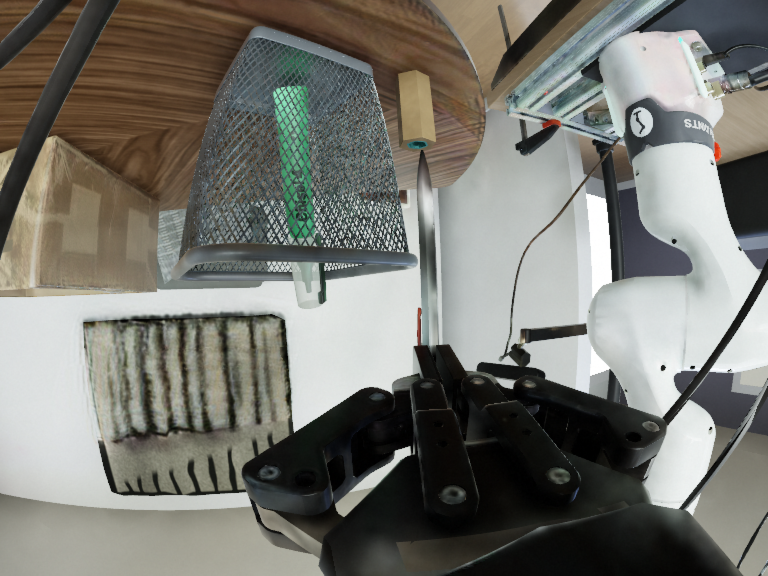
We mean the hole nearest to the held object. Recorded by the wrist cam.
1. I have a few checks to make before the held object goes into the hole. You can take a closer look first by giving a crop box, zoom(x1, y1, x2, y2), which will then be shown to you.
zoom(350, 120, 450, 220)
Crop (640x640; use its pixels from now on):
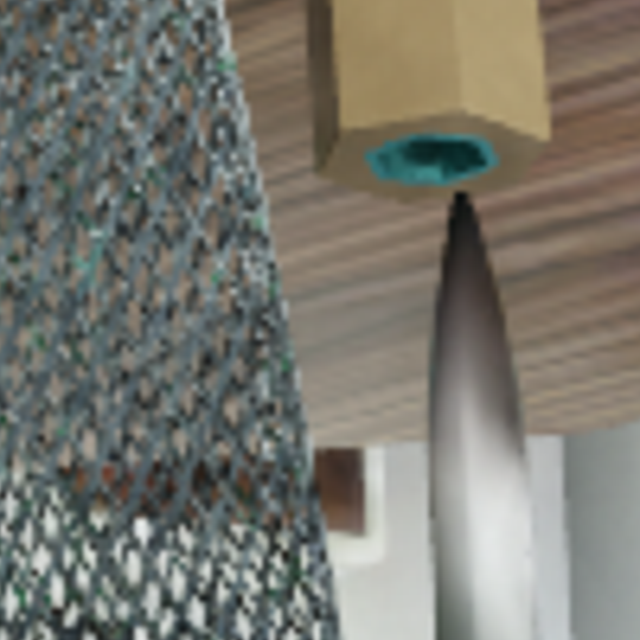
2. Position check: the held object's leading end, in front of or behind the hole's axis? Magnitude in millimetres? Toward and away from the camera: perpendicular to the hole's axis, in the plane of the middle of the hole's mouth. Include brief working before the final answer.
Leading end at (461, 195), hole at (432, 159)
Gap along the axis ≈ 2.2 mm
Pushed straight in, it lands at (459, 171)
Its miss has a component of 13.9 px away from the viewer
Scale that way ≈ 4.62 px/mm
Offset = 13.9 / 4.62 = 3.0 mm
Answer: behind, 3.0 mm
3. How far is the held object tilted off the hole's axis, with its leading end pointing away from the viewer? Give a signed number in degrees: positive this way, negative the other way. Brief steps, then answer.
If it were straight, the held object would be seen about 67° from end-on
It's seen about 62° from end-on
Its back end leans 67 - 62 = 5° toward the viewer, so its leading end points away from the viewer
Answer: 5
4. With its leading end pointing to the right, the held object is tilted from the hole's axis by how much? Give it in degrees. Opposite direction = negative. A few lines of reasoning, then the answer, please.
Leading end at (461, 195)
30 mm back along its center line: (482, 523)
If it were straight, that would be at (486, 533)
The difference has a component of 3.8 px to the left
At about 12.35 px/mm, that's 3.8 / 12.35 = 0.3 mm
Its back end leans asin(0.3 / 30) = 1° that way, so its leading end points to the right
Answer: 1
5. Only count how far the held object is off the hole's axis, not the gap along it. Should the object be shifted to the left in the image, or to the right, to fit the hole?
It should be shifted to the left.
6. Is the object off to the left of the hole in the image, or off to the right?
It's off to the right.
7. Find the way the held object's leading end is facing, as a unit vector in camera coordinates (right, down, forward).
[-0.02, -0.99, 0.11]
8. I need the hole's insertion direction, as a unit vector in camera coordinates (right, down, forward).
[-0.05, -1.00, 0.01]
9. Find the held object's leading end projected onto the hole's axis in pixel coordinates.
(433, 183)
